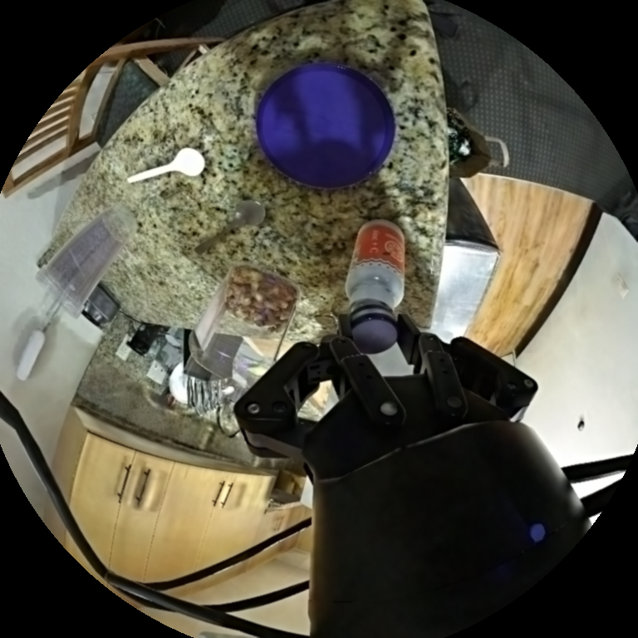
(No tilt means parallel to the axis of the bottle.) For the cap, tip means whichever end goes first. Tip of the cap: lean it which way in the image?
Right

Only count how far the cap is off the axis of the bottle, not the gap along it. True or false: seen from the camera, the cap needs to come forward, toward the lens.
True

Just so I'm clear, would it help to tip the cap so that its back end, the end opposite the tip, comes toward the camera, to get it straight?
No
